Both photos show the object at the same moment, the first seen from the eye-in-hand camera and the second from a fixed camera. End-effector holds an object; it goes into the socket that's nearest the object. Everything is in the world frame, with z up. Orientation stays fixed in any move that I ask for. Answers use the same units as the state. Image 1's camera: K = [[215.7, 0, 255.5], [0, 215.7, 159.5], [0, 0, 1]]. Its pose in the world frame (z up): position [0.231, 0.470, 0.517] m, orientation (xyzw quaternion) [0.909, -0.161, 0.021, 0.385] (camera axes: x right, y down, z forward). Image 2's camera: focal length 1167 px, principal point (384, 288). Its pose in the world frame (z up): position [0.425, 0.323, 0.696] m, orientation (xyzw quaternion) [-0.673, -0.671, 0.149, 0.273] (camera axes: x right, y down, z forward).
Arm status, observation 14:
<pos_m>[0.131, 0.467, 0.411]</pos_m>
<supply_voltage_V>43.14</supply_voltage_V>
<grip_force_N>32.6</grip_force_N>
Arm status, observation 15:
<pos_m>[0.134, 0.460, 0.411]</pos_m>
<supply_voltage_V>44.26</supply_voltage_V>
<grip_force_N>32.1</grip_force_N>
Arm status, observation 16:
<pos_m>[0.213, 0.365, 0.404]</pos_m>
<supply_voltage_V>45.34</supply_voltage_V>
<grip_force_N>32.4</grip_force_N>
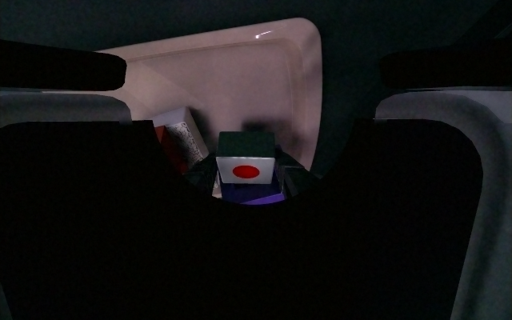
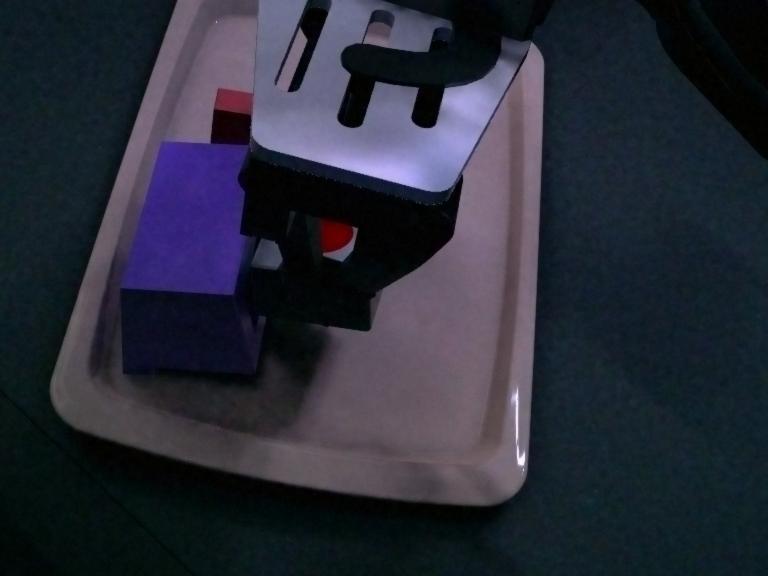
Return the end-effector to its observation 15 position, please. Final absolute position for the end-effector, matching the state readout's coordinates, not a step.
[0.134, 0.460, 0.411]
